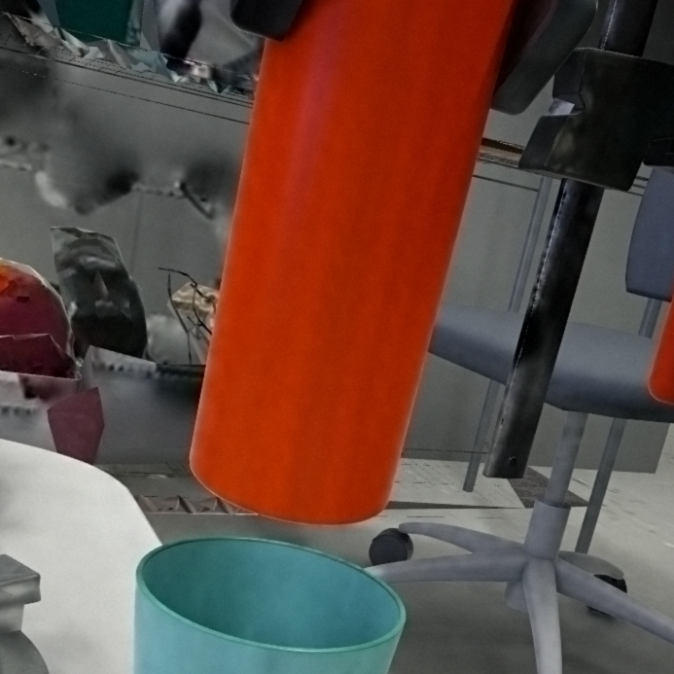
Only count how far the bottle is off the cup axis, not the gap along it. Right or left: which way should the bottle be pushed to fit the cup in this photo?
It should be pushed to the right.
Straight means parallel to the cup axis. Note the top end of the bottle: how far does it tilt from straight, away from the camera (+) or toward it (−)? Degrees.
-6°
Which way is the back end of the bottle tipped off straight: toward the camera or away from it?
The back end is tipped toward the camera.
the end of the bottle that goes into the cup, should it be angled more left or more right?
right
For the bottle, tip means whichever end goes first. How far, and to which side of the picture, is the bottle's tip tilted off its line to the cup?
2° to the left
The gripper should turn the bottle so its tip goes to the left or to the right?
So the tip goes to the right.
